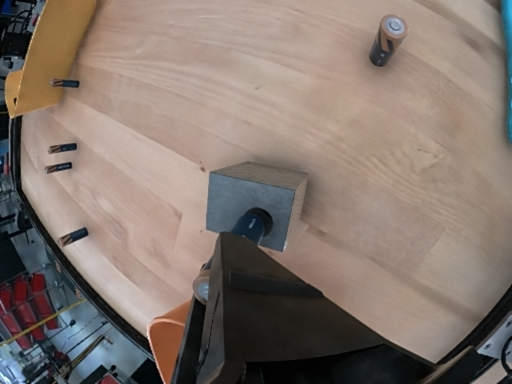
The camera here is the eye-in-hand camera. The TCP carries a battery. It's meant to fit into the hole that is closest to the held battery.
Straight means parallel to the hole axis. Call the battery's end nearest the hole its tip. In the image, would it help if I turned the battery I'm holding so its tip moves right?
Yes
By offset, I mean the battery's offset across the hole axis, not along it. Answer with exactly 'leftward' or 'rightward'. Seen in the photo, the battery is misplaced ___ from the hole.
leftward
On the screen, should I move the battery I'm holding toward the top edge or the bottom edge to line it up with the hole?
top
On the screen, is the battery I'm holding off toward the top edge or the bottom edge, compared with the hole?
bottom
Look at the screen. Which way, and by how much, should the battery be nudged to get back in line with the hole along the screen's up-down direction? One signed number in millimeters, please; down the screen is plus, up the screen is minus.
-1.1 mm
